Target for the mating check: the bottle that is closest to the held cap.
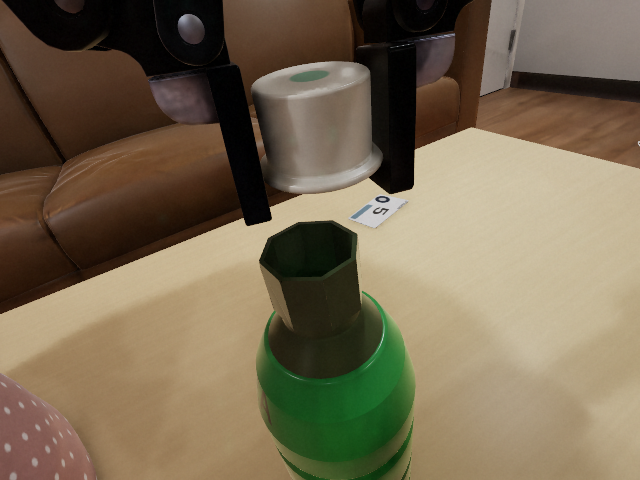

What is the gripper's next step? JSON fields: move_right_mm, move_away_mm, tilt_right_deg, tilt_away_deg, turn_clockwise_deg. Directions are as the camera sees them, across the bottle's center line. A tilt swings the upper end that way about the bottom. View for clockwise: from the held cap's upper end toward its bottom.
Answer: {"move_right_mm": -7.5, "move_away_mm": -15.9, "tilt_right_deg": -1, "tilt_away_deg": 3, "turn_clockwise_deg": 0}

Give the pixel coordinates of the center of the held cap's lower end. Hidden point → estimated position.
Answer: (320, 162)

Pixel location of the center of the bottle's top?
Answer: (309, 247)

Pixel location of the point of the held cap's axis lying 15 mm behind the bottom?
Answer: (313, 110)

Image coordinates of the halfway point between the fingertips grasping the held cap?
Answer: (324, 196)

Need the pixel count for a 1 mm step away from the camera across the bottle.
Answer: 2.1

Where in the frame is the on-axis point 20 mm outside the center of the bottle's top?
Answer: (296, 184)

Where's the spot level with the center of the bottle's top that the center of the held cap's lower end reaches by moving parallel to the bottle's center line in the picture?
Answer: (328, 214)

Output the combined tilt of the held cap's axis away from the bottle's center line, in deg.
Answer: 3.2
